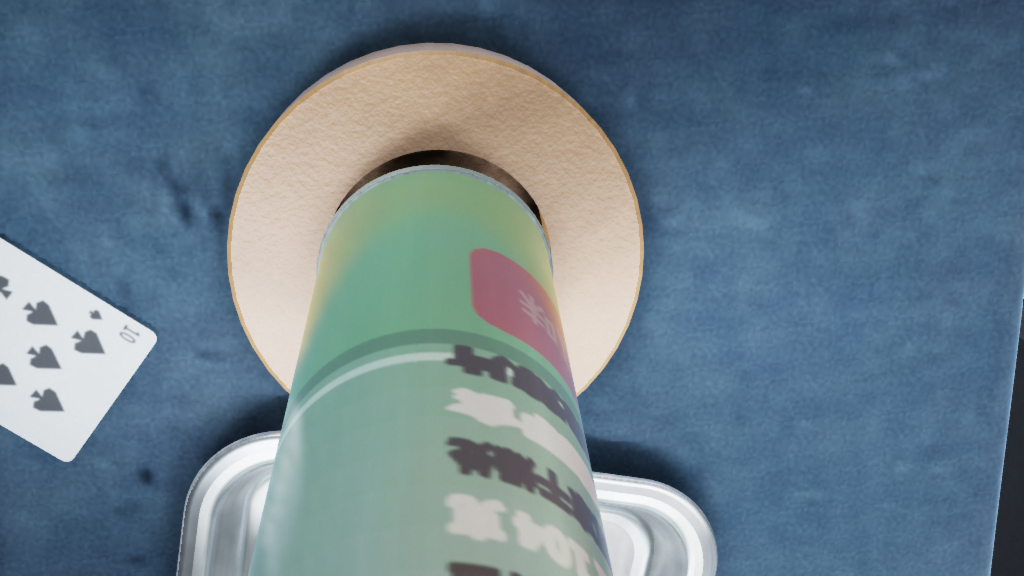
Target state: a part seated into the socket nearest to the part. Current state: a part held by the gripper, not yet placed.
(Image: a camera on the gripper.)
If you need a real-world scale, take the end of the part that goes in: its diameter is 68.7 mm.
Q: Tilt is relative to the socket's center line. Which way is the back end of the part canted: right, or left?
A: It's canted left.
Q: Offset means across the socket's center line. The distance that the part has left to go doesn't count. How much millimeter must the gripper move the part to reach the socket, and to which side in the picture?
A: 1 mm to the right
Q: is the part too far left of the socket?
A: yes
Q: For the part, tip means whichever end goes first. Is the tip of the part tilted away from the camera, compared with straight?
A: No
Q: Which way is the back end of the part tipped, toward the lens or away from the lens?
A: Away from the lens
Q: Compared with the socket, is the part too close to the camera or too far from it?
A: Too close
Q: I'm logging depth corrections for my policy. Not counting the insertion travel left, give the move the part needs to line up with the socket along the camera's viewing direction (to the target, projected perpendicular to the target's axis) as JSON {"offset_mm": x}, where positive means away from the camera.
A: {"offset_mm": 1}
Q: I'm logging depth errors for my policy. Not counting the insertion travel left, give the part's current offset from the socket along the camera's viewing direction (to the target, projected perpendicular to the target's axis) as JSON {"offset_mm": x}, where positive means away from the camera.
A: {"offset_mm": -1}
